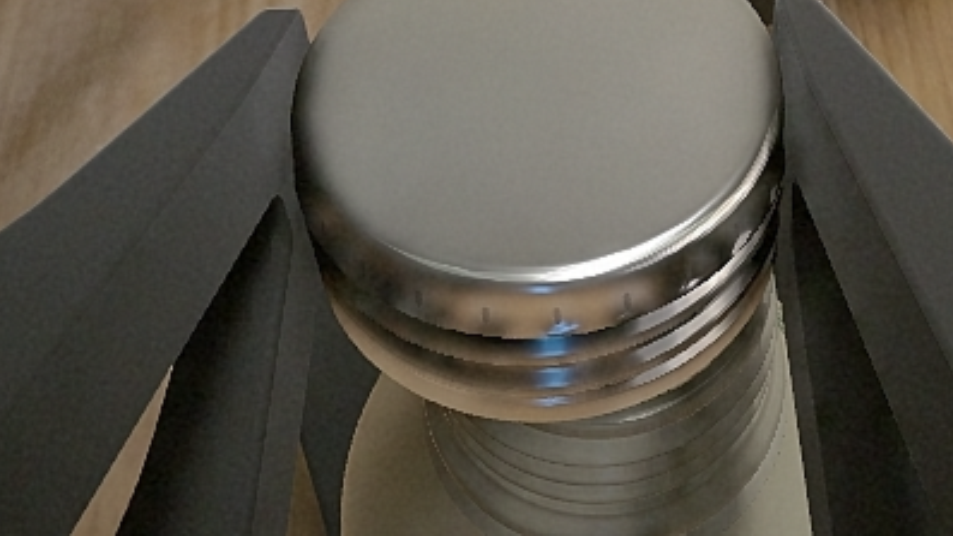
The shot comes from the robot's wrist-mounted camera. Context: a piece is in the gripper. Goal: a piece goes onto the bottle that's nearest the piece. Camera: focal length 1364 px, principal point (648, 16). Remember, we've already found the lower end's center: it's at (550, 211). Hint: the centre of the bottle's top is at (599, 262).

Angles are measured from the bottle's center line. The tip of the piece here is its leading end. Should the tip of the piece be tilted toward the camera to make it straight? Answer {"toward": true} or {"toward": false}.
{"toward": false}
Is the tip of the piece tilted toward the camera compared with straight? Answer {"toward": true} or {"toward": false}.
{"toward": true}
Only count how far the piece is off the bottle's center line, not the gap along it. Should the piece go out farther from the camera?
Yes
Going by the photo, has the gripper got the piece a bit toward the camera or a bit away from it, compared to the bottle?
A bit toward the camera, 4.6 mm.
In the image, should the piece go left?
No
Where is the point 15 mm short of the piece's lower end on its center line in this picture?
(539, 93)
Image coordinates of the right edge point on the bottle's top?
(772, 248)
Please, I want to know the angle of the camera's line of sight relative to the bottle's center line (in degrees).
31°
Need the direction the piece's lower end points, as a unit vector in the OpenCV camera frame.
[0.00, 0.70, 0.71]
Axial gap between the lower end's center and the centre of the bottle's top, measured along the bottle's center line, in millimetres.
16.2 mm
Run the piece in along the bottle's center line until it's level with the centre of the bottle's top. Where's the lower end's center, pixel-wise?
(559, 308)
